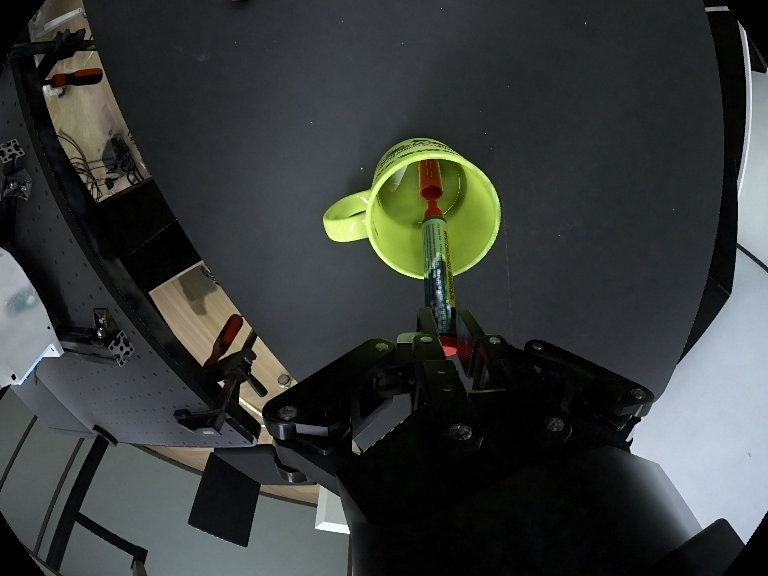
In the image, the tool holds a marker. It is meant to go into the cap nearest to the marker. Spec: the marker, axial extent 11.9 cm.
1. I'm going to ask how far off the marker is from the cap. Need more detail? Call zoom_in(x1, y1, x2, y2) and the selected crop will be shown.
zoom_in(390, 160, 490, 260)
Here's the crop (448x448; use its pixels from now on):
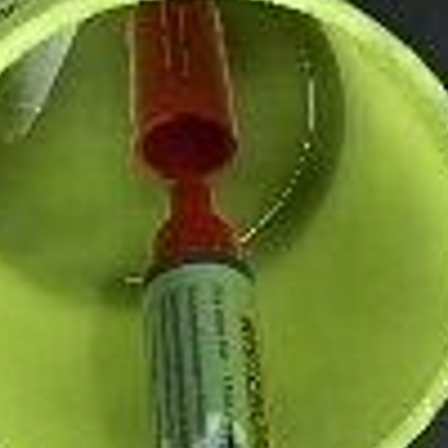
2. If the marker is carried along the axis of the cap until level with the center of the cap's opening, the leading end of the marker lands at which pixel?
(184, 141)
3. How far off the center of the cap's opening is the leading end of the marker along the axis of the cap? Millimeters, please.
7 mm
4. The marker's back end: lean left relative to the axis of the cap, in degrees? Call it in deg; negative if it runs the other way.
-1
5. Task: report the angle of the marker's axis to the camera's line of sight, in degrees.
42
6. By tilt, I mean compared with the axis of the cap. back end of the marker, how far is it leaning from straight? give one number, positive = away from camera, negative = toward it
-6°
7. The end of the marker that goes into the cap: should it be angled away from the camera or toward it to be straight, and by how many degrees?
Toward the camera, 6°
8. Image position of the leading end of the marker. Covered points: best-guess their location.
(187, 170)
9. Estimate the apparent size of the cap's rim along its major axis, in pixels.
87
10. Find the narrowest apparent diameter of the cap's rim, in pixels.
58
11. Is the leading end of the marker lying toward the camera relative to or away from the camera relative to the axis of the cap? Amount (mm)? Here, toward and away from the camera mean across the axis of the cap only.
2 mm toward
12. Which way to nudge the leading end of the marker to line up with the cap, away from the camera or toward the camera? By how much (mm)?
2 mm away
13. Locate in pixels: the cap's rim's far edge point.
(188, 176)
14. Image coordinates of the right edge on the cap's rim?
(230, 144)
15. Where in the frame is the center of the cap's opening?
(186, 147)
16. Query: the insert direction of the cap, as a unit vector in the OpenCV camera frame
[0.03, -0.91, 0.42]
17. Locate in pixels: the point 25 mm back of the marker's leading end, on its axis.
(197, 277)
